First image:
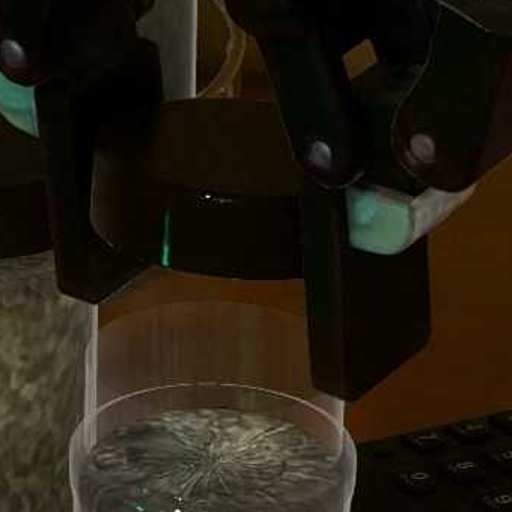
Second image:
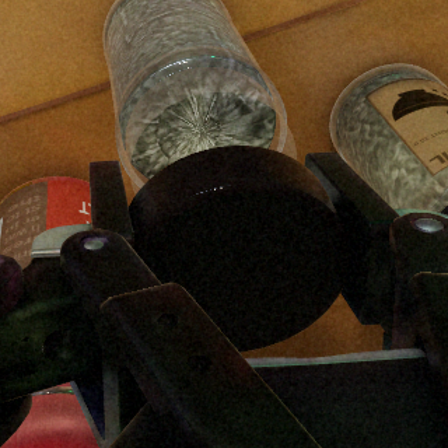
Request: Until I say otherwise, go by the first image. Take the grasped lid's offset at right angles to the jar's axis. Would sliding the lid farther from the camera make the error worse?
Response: Yes
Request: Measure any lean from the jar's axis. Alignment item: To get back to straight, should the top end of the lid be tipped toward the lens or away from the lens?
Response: The top end should be tipped 3° toward the lens.
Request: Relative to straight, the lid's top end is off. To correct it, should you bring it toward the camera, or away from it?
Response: toward
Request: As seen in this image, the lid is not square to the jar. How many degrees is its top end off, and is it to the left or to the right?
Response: 3 degrees, to the right
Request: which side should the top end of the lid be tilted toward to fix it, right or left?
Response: left
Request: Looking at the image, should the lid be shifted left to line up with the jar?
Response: Yes
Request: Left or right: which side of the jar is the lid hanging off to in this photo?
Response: right
